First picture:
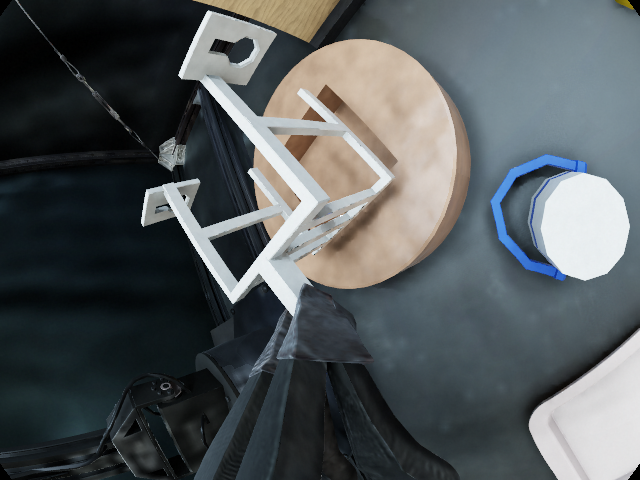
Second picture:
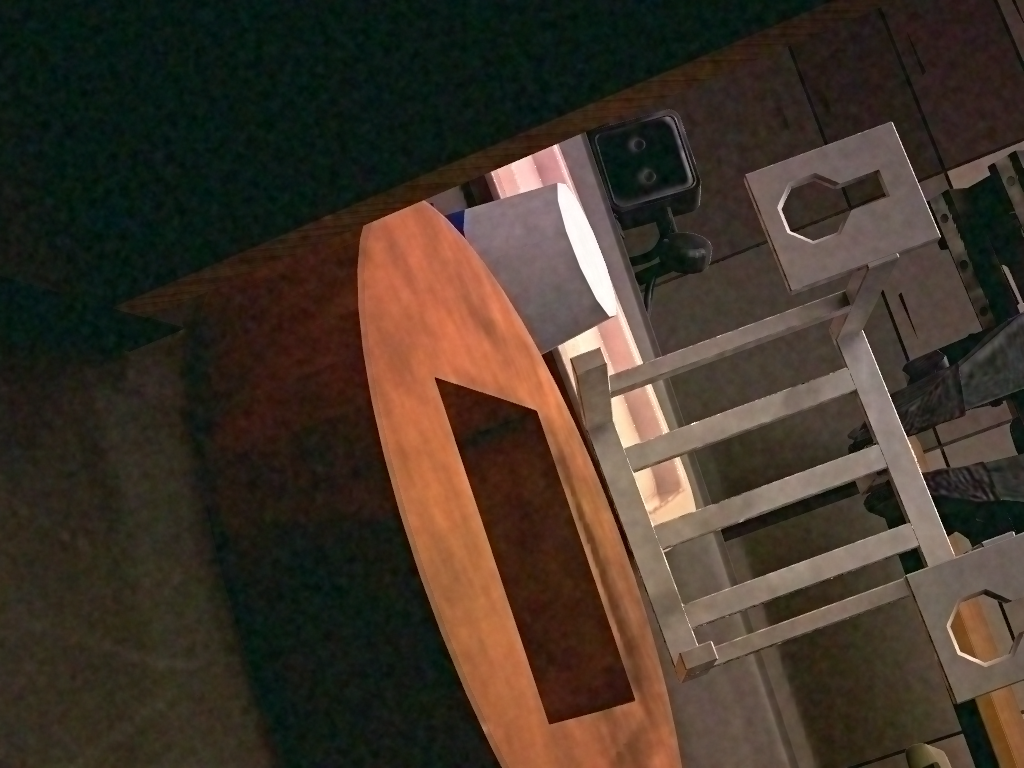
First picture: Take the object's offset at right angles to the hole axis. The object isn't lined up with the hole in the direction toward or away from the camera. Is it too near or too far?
Too near
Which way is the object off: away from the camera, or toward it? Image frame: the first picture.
toward
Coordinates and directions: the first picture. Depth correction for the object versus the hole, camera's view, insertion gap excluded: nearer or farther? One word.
farther
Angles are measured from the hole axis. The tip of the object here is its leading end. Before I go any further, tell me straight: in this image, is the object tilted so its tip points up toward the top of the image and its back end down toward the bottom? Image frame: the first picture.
Yes
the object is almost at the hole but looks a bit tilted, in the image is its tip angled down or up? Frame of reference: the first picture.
its tip is angled up.
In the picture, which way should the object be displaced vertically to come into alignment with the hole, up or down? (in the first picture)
Up
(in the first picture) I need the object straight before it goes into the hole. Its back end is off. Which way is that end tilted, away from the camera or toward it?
Toward the camera.
